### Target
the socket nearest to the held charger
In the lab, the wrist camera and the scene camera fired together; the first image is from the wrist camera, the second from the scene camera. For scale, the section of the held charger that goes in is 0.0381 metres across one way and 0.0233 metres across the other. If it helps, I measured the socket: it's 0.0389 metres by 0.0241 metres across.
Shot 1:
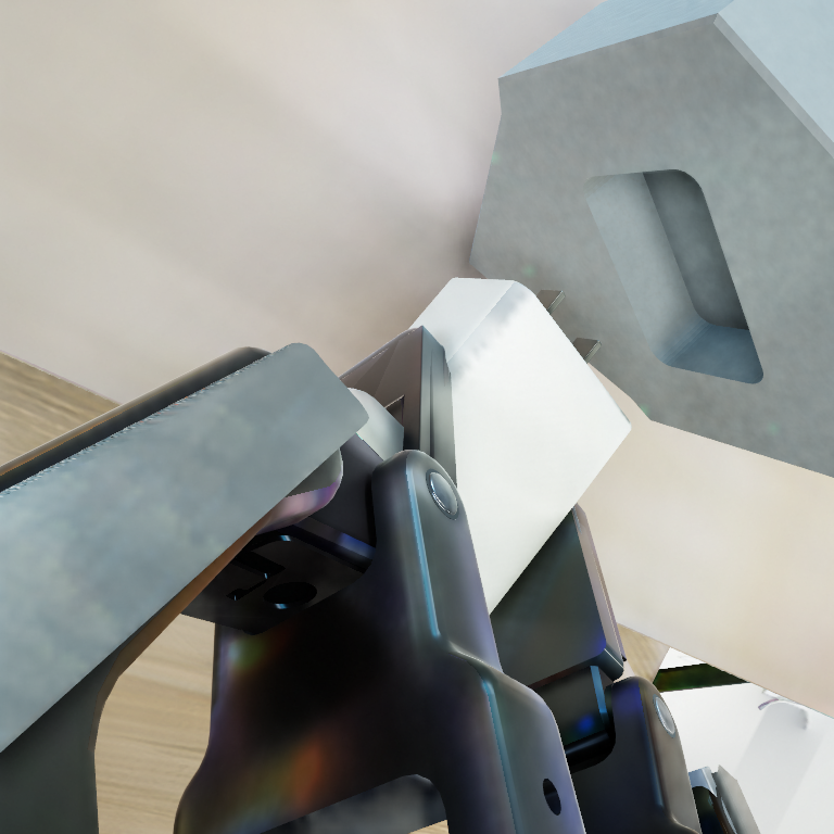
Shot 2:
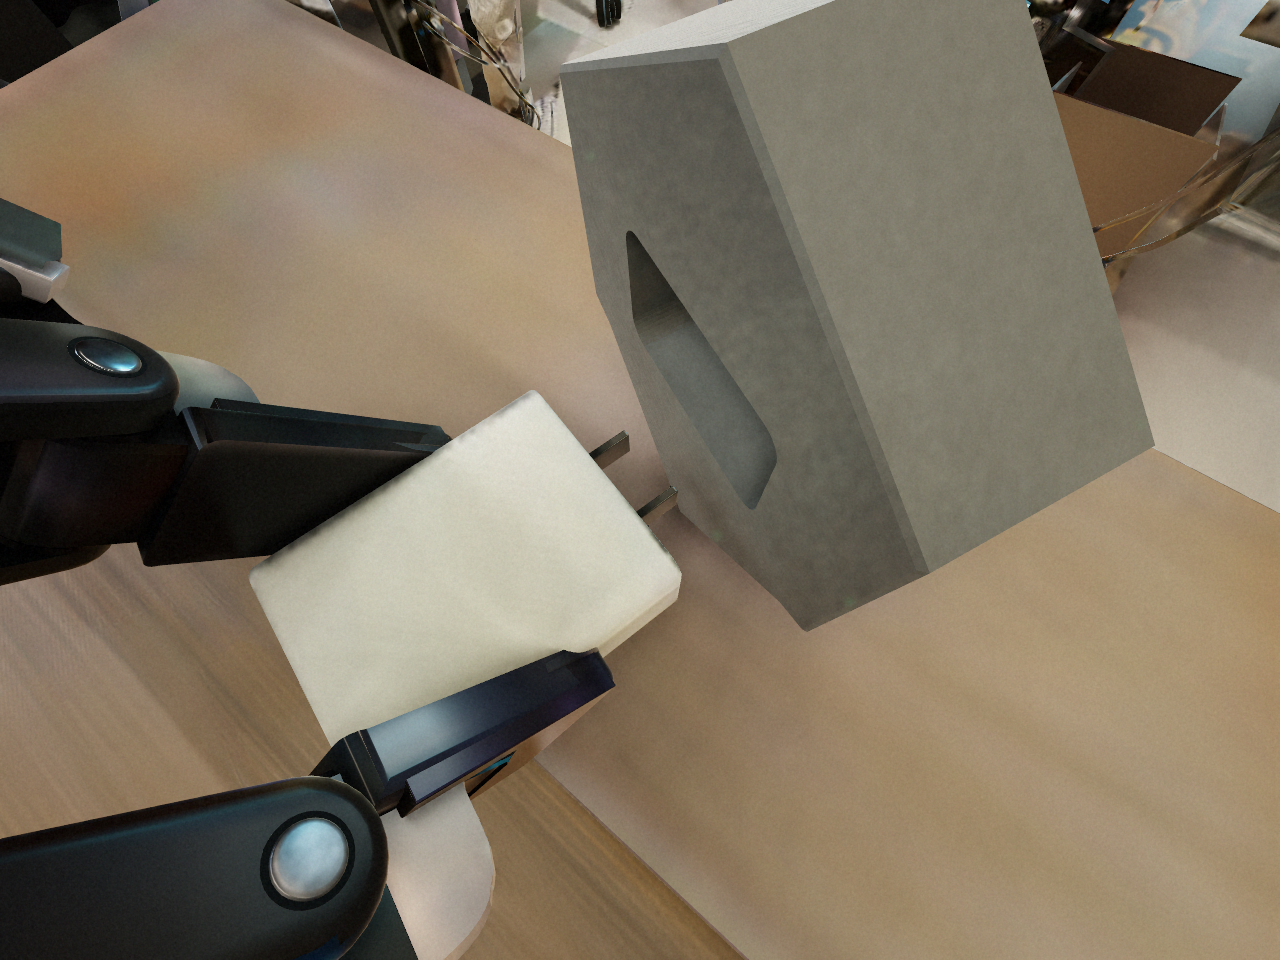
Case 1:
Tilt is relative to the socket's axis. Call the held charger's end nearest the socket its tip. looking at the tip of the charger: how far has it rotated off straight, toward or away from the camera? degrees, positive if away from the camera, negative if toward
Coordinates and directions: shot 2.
+6°
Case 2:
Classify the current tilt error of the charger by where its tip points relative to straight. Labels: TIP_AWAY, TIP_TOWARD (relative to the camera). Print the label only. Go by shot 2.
TIP_AWAY
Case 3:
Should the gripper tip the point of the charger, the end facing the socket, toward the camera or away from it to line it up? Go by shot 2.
Toward the camera
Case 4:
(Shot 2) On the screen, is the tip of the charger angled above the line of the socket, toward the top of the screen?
Yes
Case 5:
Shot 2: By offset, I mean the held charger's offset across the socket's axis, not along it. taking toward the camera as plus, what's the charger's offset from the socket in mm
-14.6 mm
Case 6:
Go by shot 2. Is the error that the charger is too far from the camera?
Yes
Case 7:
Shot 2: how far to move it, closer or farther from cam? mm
closer, 14.6 mm
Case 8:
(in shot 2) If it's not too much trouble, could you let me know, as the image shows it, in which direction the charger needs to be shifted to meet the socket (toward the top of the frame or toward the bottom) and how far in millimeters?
Toward the top of the frame, 9.8 mm
